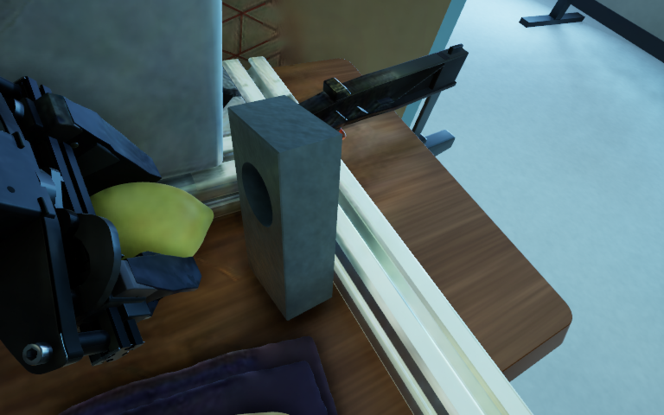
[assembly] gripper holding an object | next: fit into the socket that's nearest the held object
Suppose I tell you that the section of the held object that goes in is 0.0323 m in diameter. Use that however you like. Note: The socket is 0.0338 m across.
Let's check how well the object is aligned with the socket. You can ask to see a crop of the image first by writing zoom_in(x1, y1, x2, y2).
zoom_in(90, 70, 320, 300)
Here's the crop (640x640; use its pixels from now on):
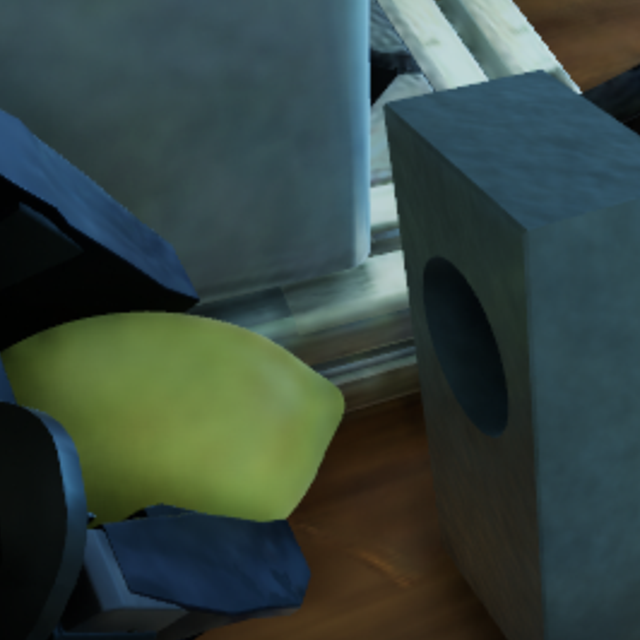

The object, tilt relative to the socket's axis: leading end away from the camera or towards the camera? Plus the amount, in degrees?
11.1° away

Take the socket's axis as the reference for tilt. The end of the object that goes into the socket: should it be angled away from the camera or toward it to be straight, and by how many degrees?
Toward the camera, 11.1°

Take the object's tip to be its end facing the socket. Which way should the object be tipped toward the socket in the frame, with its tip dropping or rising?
rising

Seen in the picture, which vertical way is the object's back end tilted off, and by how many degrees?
Up, 4.8°

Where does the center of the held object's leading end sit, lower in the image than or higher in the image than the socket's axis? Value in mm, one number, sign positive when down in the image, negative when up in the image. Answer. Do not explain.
1.5

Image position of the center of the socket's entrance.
(464, 348)

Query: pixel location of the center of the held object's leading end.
(342, 399)

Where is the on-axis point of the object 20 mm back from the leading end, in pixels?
(221, 430)

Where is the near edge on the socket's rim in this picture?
(495, 337)

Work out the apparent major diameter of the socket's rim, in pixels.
191

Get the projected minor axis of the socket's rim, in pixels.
61

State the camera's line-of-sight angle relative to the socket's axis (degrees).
71.6

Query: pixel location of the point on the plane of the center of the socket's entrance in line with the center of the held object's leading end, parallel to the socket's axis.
(468, 356)
